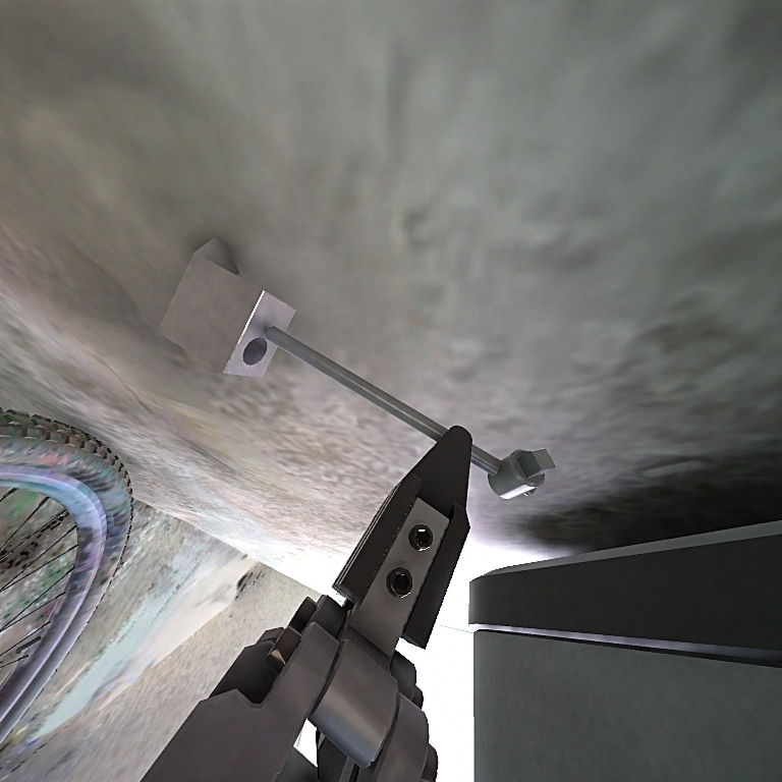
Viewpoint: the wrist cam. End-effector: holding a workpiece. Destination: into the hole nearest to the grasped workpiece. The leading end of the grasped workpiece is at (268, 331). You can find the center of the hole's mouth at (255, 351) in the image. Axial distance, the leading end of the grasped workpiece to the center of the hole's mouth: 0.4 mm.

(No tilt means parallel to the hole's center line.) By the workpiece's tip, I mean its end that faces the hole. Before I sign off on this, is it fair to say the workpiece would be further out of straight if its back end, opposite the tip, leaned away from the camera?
Yes

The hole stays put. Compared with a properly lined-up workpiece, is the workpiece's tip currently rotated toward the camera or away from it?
The tip is rotated 4° toward the camera.

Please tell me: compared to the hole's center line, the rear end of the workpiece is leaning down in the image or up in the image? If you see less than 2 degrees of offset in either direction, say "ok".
ok

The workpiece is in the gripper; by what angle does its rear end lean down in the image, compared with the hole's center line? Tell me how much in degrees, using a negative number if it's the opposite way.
1

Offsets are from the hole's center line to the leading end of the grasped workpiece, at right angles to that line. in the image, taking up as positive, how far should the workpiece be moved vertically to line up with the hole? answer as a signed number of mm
-9.2 mm

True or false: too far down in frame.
False
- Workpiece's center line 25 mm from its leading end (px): (321, 363)
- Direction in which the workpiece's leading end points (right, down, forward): [-0.85, -0.50, 0.12]
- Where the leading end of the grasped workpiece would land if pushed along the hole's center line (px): (267, 331)
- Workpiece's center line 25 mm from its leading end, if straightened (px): (320, 361)
